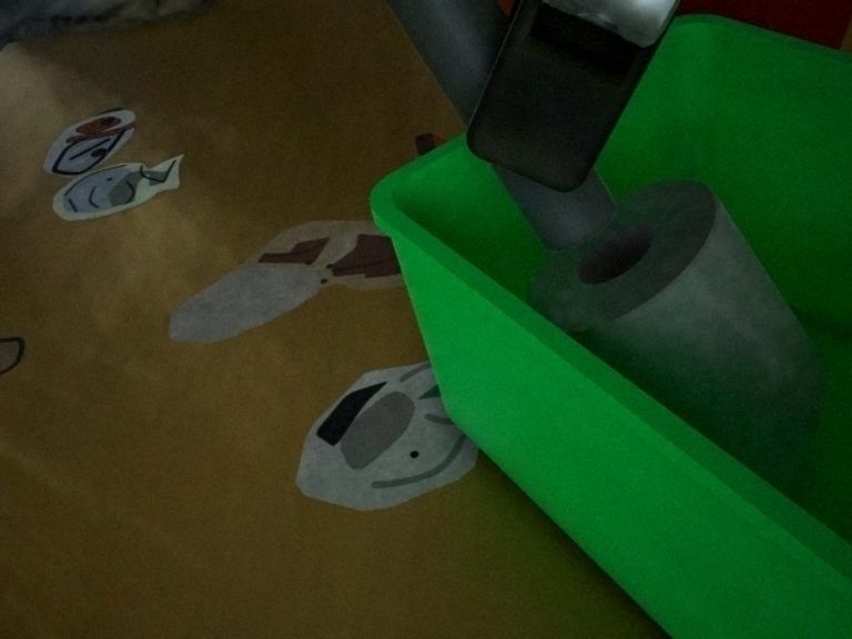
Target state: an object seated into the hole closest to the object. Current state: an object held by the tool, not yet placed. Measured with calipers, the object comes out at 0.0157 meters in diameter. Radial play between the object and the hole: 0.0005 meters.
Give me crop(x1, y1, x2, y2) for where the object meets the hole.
crop(300, 0, 740, 440)
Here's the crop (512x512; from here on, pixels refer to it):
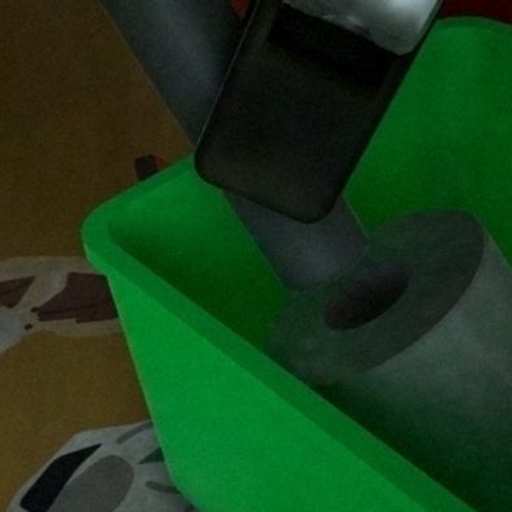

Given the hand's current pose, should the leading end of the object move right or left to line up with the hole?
right

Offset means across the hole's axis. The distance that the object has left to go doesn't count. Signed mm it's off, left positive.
2.2 mm

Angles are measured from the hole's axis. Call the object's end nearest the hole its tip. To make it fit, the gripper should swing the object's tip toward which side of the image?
Right

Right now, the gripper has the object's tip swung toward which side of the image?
Left

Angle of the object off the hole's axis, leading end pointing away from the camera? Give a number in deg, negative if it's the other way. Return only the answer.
-5

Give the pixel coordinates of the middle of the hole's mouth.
(366, 294)

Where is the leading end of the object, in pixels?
(328, 267)

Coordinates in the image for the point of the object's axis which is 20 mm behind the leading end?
(265, 166)

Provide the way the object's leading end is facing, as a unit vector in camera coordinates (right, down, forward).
[0.56, 0.75, 0.34]

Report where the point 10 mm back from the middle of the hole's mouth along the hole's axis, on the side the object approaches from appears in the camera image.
(333, 251)

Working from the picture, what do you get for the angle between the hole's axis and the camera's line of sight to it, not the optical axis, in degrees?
61

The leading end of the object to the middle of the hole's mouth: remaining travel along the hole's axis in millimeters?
8.3 mm

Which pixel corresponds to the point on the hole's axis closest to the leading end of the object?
(339, 259)

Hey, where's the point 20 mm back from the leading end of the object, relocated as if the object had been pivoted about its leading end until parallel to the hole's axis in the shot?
(257, 175)

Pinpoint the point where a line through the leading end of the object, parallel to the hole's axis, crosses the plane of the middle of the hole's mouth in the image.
(355, 302)
